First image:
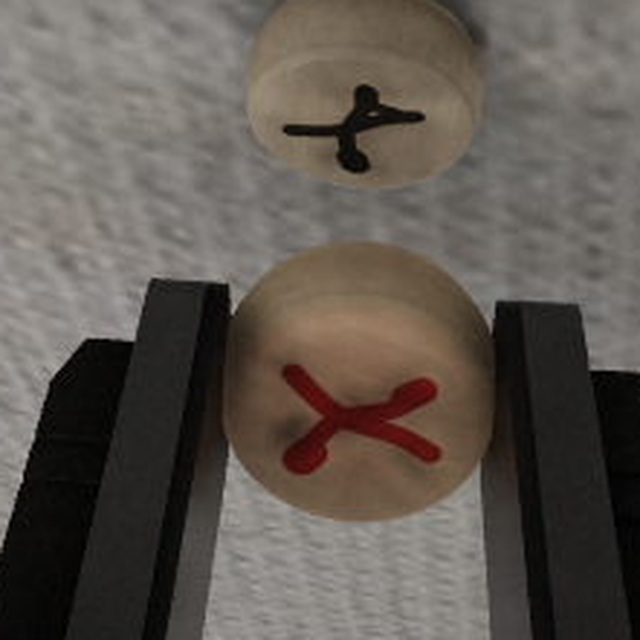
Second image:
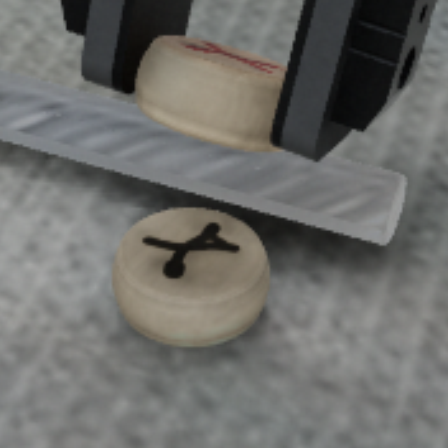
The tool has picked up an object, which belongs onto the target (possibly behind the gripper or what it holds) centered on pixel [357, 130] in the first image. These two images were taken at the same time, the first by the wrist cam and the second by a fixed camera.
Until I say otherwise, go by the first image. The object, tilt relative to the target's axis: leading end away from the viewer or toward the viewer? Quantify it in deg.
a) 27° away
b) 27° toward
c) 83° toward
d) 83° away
a

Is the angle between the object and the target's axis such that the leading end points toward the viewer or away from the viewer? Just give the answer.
away
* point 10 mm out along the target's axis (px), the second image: (193, 199)
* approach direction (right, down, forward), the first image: [0.14, -0.74, 0.66]
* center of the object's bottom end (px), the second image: (211, 128)
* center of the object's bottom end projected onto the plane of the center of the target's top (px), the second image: (207, 254)
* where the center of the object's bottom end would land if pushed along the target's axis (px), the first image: (383, 133)
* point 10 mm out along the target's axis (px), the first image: (346, 210)
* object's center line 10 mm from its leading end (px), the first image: (356, 412)
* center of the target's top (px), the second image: (191, 249)
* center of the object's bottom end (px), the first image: (359, 344)
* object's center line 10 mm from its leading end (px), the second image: (230, 64)
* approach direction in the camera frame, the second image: [-0.03, 0.80, 0.60]

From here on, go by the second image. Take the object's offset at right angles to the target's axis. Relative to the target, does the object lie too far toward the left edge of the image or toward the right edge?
It lies too far toward the right edge.

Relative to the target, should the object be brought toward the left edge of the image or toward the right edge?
It should be brought toward the left edge.
